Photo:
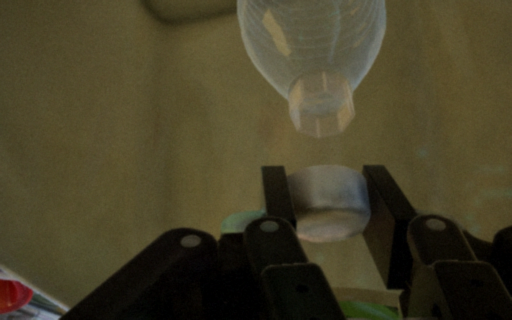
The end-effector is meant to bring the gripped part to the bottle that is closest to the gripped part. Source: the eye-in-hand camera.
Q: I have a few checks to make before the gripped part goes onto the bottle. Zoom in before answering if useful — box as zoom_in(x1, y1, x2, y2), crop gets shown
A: zoom_in(250, 50, 440, 240)
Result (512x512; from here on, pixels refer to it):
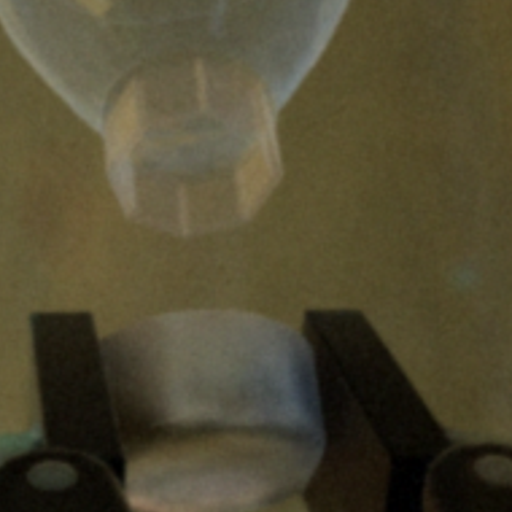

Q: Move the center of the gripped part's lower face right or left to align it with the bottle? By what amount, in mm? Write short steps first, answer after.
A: Leading end at (194, 365), bottle at (194, 175)
Gap along the axis ≈ 30.3 mm
Pushed straight on, it lands at (178, 190)
Its miss has a component of 16.7 px left
Scale that way ≈ 7.66 px/mm
Offset = 16.7 / 7.66 = 2.2 mm
=> right, 2.2 mm

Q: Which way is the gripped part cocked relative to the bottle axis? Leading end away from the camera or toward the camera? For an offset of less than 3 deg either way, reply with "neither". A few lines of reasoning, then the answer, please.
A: If it were straight, the gripped part would be seen about 50° from end-on
It's seen about 62° from end-on
Its tail end leans 62 - 50 = 12° away from the camera, so its leading end points toward the camera
=> toward

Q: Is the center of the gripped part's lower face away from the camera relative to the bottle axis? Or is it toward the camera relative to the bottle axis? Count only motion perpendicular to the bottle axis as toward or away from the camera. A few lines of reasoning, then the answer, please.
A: Leading end at (194, 365), bottle at (194, 175)
Gap along the axis ≈ 30.3 mm
Pushed straight on, it lands at (178, 190)
Its miss has a component of 12.7 px away from the camera
Scale that way ≈ 5.6 px/mm
Offset = 12.7 / 5.6 = 2.3 mm
=> away

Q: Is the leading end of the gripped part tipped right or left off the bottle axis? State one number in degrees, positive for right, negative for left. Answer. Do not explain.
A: 0

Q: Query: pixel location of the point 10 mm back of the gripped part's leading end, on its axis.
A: (202, 442)

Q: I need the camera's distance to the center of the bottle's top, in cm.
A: 19.2 cm

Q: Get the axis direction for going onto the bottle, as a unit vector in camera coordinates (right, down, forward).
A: [0.01, -0.73, 0.68]

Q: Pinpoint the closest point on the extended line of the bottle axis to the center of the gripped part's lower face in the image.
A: (212, 350)
